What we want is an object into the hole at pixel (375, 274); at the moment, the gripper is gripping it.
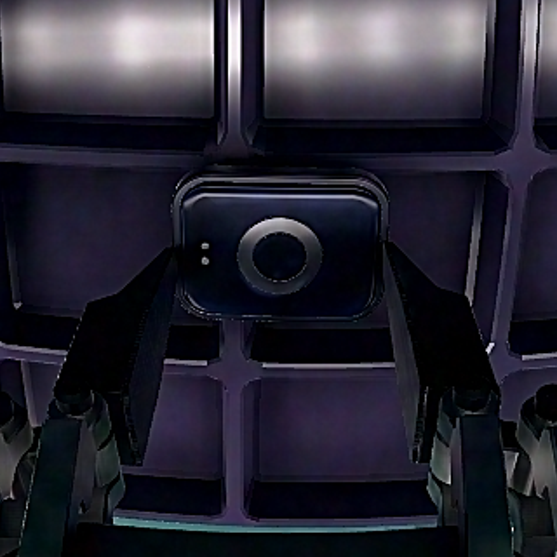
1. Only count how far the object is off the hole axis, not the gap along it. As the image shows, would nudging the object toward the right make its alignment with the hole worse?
No

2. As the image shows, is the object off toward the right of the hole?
No

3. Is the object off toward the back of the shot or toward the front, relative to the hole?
Toward the front

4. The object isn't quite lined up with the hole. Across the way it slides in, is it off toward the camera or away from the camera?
toward
